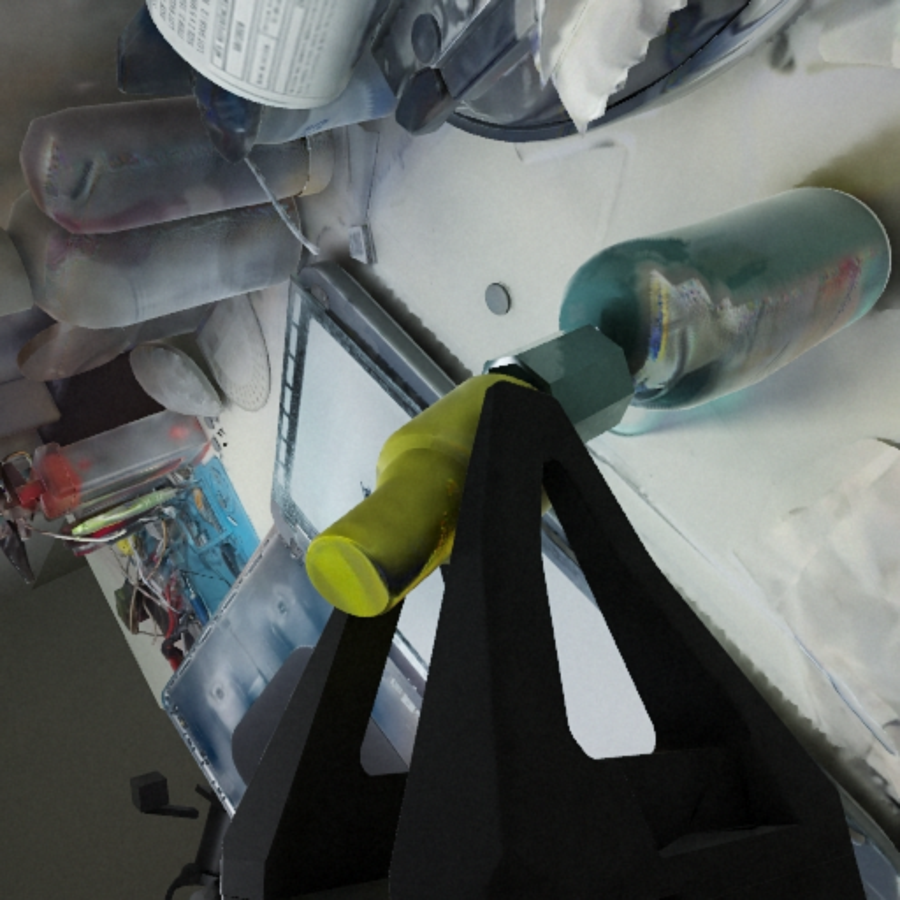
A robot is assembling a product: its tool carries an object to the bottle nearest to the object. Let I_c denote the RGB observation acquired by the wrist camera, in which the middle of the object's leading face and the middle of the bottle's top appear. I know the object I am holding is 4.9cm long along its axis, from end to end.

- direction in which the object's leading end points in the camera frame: [0.56, -0.44, 0.70]
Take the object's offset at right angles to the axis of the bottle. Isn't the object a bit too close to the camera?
No
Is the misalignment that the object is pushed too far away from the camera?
Yes
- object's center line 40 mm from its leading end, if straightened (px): (342, 526)
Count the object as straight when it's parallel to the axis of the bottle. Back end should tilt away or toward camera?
away
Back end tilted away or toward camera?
toward
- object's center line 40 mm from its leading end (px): (383, 548)
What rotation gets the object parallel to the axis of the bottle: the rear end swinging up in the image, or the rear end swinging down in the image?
up
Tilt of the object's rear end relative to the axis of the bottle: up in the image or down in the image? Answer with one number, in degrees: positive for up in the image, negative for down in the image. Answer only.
-8
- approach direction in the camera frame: [0.74, -0.37, 0.56]
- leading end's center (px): (511, 439)
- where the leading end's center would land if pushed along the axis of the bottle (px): (523, 433)
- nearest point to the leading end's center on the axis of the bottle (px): (505, 417)
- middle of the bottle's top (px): (517, 411)
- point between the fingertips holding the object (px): (471, 423)
